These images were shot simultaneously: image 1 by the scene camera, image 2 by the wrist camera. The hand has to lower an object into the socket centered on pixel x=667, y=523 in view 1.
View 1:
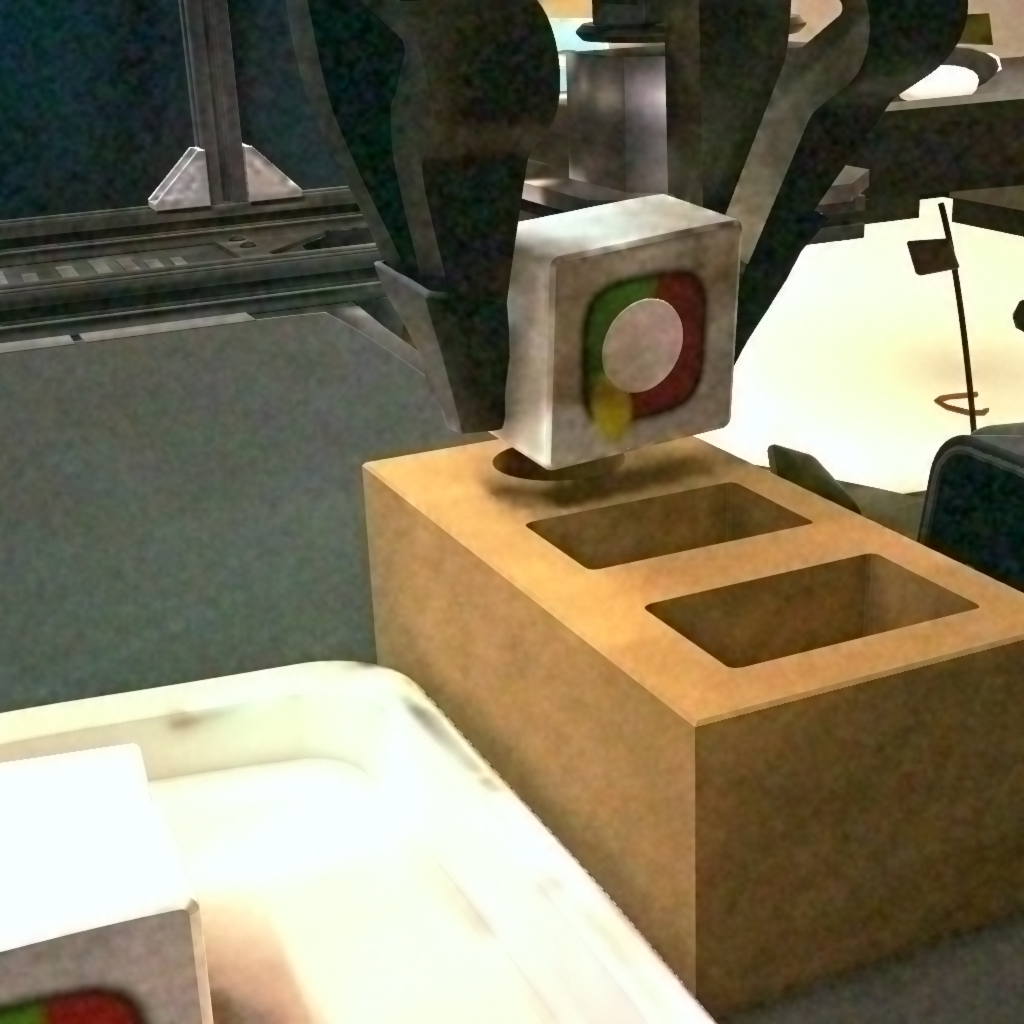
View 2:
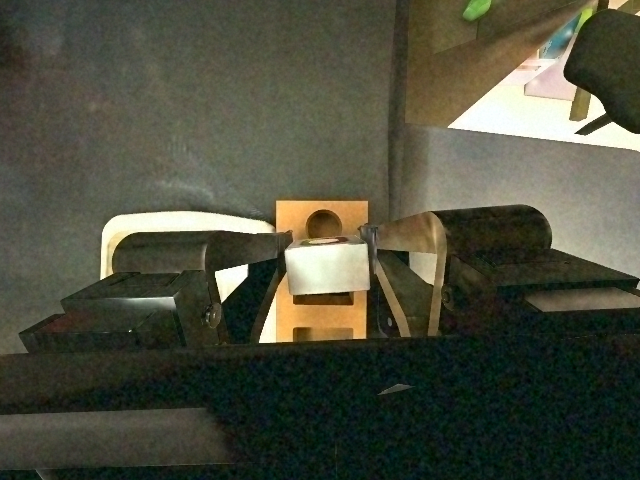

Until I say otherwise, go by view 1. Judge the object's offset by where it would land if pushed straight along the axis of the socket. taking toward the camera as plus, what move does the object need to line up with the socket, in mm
+20.6 mm
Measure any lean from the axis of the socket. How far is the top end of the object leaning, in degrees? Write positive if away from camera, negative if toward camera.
-5°
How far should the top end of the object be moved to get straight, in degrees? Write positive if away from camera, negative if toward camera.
+5°
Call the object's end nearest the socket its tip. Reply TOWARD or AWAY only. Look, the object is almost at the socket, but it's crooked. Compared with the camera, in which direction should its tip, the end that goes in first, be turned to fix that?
TOWARD
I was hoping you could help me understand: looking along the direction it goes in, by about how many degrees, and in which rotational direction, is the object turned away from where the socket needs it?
5° counterclockwise
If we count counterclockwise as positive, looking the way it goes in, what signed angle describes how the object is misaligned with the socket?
5°
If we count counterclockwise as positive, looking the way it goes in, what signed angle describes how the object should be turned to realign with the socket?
-5°
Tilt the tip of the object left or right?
Right
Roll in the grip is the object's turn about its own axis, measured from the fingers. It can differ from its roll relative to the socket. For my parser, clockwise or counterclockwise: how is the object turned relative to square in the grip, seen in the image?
counterclockwise
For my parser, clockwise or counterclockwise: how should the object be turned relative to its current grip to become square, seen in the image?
clockwise
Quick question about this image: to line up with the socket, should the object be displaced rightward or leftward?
It should be displaced rightward.
